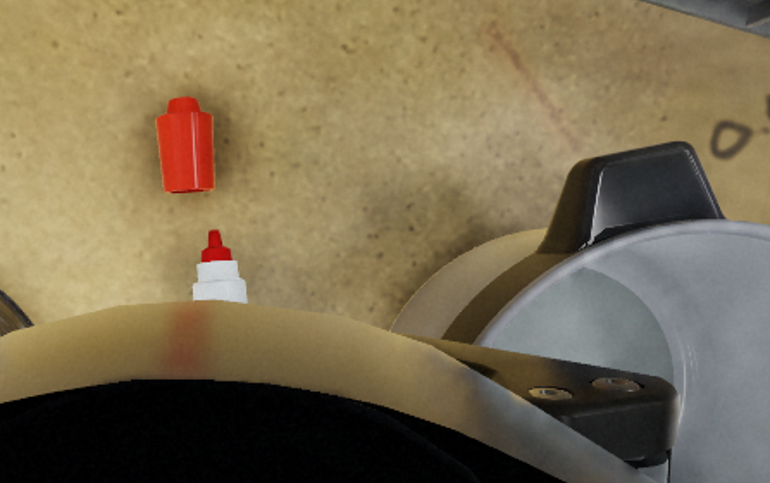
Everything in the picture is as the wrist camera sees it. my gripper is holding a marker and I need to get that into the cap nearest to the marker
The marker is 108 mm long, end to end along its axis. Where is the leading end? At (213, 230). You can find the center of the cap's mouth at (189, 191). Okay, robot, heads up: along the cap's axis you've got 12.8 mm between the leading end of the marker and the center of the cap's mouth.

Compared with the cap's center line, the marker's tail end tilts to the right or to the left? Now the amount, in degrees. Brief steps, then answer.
Leading end at (213, 230)
10 mm back along its center line: (216, 262)
If it were straight, that would be at (216, 262)
The difference has a component of 0.7 px to the right
At about 3.22 px/mm, that's 0.7 / 3.22 = 0.2 mm
Its tail end leans asin(0.2 / 10) = 1° that way, so its leading end points to the left
Answer: 1° right
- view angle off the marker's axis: 82°
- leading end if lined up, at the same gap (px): (192, 231)
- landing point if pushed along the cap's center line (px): (211, 188)
